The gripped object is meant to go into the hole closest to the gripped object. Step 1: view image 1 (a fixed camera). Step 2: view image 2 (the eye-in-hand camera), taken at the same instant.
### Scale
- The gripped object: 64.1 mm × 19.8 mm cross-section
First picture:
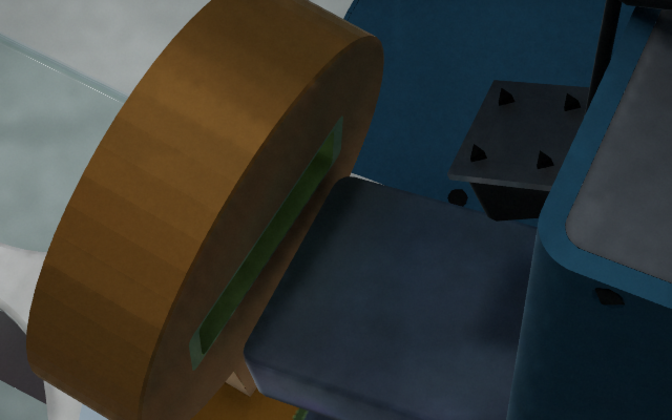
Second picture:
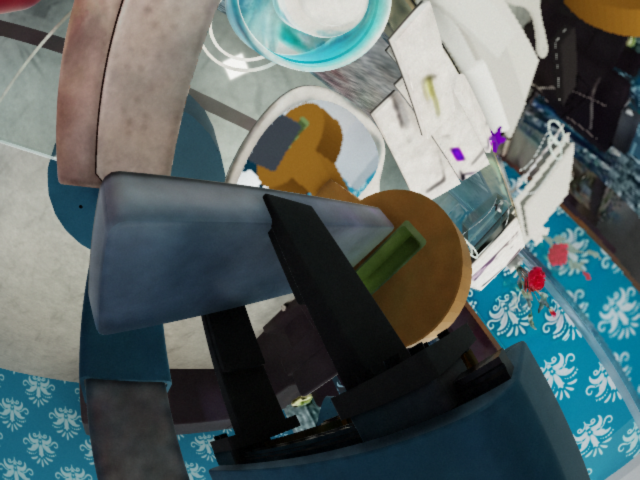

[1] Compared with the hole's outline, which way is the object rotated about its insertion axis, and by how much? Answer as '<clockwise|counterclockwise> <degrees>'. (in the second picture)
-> clockwise 5

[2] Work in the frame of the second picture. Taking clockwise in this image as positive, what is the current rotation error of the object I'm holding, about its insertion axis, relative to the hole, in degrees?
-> +5°

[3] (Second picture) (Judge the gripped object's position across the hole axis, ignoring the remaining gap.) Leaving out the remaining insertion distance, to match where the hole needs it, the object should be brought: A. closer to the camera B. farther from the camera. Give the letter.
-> A

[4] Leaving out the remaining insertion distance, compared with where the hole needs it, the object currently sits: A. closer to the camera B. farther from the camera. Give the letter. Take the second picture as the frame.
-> B

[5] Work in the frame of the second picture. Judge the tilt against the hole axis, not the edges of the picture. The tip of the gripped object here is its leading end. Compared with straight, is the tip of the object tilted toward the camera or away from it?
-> The tip is tilted 12° away from the camera.

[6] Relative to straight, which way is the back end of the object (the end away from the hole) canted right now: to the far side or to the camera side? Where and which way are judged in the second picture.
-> Camera side

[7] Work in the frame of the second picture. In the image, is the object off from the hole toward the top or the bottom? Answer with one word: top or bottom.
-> top

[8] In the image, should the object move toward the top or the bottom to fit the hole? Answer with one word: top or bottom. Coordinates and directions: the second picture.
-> bottom

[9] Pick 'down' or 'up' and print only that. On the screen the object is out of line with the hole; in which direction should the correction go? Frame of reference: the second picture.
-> down

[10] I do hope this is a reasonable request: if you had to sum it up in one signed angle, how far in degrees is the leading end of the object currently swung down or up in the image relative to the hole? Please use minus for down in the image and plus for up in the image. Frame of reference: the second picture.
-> +14°
